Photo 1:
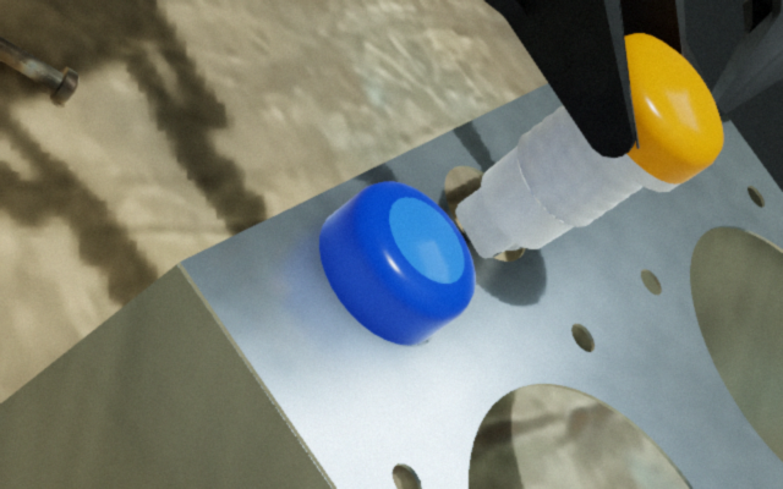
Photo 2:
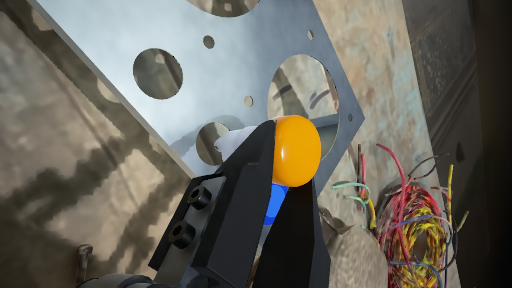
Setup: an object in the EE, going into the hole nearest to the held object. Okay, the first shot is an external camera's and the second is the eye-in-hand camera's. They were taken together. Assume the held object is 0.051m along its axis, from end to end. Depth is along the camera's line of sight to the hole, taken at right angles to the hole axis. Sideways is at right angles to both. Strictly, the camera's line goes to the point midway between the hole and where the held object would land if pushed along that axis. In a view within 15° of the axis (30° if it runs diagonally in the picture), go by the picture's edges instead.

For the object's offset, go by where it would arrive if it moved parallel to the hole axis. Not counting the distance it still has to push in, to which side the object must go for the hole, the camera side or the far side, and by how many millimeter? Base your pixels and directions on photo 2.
To the camera side, 5.8 mm.
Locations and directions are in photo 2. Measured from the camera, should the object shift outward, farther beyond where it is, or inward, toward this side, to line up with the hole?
Inward
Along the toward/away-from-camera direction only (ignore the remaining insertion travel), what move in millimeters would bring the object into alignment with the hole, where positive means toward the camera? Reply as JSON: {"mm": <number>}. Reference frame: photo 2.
{"mm": 5.8}
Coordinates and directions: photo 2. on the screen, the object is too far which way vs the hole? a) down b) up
a
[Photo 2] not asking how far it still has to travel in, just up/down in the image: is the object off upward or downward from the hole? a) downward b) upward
a
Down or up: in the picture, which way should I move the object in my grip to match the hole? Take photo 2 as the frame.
up
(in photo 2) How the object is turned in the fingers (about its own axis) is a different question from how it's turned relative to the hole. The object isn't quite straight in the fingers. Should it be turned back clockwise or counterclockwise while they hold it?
It should be turned back counterclockwise, 12 degrees.
